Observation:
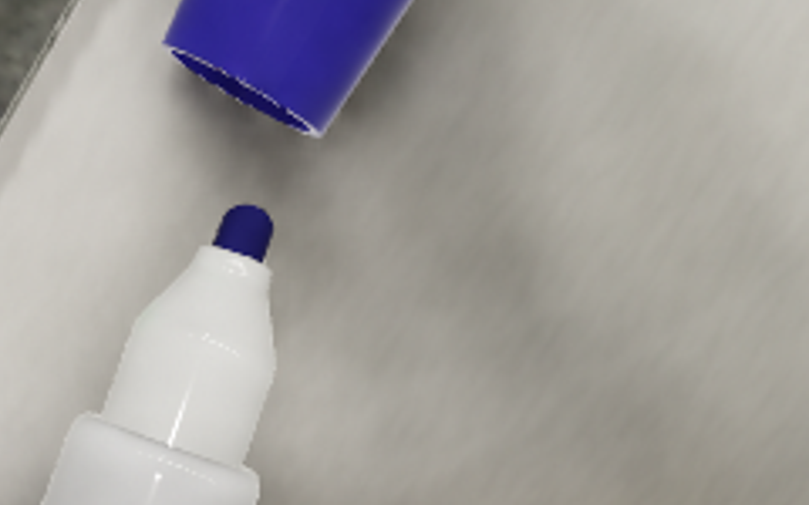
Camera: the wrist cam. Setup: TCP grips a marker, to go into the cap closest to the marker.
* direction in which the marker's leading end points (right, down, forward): [0.34, -0.94, 0.07]
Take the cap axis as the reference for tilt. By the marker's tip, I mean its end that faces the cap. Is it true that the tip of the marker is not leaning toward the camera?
Yes
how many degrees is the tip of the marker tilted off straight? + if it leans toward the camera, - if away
-13°
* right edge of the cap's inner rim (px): [310, 131]
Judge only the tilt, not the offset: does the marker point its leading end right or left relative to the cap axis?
left
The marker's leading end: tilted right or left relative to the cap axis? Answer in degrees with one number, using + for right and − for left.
-9
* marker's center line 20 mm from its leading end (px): [177, 423]
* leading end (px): [254, 207]
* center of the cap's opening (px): [241, 92]
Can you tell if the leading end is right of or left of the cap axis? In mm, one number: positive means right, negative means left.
6
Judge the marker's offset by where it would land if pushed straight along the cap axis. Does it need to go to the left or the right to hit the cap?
left
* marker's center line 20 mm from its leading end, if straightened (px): [144, 401]
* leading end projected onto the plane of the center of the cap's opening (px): [299, 128]
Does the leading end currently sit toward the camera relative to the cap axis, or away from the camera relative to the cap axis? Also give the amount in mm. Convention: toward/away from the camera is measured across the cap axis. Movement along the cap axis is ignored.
Unclear from this view: probably between 3 mm toward and 9 mm away. I'd look again from closer, or from another side.
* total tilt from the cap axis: 16 degrees
